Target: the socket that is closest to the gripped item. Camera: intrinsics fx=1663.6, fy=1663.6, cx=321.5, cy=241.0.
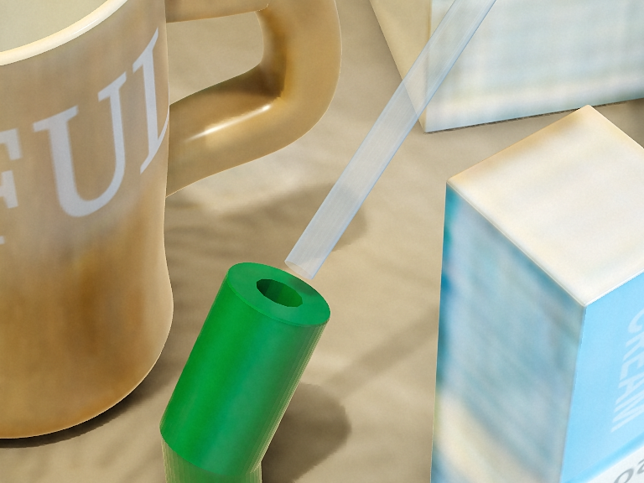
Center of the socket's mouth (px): (279, 292)
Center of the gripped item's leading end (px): (298, 270)
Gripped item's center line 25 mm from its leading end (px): (355, 182)
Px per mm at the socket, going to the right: 4.3
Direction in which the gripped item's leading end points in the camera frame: [-0.54, 0.82, 0.19]
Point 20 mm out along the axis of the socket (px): (313, 220)
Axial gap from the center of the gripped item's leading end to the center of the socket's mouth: 4.8 mm
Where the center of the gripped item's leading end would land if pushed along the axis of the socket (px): (290, 287)

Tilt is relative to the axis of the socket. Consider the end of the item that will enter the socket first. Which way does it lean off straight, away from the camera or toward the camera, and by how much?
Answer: Toward the camera, 10°

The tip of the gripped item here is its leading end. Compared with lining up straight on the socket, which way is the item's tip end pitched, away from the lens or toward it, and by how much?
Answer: Toward the lens, 10°

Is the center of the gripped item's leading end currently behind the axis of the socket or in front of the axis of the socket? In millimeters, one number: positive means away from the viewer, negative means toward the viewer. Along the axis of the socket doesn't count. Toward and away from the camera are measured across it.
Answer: 5.8

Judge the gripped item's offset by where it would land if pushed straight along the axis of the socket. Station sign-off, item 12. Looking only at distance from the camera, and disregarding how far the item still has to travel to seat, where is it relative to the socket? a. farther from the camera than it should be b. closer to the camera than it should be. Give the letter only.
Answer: a

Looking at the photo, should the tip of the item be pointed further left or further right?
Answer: It should be pointed further right.

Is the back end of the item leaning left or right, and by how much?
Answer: Right, 8°

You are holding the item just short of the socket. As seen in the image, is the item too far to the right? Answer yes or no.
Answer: Yes
